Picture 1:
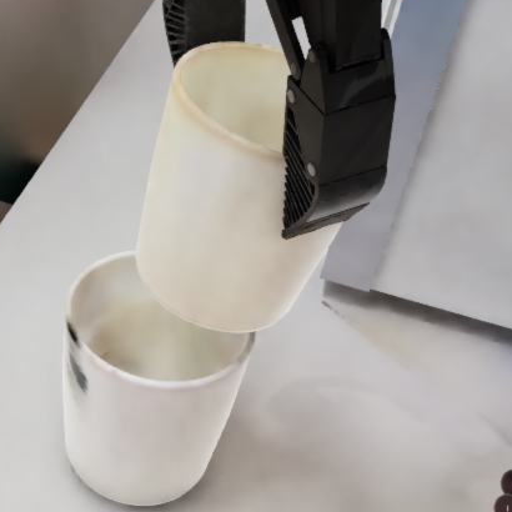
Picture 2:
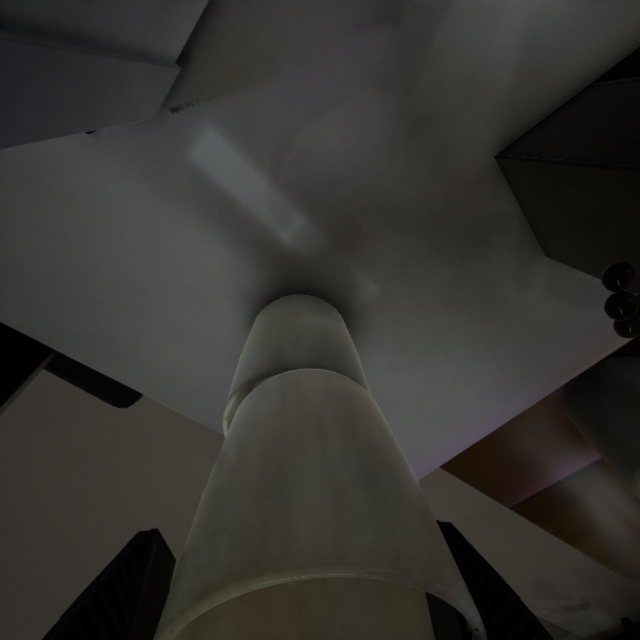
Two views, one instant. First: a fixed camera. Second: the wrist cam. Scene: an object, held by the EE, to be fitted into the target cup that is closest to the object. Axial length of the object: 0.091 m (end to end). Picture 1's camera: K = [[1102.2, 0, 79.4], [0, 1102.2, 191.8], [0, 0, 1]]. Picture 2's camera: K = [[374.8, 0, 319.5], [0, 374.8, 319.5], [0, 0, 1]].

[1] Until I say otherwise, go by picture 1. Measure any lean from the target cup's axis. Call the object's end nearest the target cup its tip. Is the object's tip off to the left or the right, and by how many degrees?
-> The left, 6.9°
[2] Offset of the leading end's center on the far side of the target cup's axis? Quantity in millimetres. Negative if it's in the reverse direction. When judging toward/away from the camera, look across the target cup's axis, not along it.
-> 7.5
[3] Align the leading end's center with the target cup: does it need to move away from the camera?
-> No
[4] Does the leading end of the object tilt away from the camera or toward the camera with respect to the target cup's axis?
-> Toward
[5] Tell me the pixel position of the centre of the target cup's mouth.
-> (160, 312)
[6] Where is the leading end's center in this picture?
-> (211, 279)
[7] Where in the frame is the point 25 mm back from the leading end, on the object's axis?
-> (229, 233)
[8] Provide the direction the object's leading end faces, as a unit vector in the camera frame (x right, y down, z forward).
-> [-0.21, 0.79, 0.58]
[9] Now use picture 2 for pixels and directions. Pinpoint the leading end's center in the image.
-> (307, 427)
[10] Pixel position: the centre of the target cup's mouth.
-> (300, 428)
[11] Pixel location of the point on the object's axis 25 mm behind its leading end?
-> (310, 469)
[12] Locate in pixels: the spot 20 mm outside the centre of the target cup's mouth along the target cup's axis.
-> (301, 460)
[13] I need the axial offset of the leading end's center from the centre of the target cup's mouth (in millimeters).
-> 17.3
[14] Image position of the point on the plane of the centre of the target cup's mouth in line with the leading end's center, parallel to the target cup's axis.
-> (307, 401)
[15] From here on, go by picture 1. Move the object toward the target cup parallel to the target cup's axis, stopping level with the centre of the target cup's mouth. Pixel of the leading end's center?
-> (205, 309)
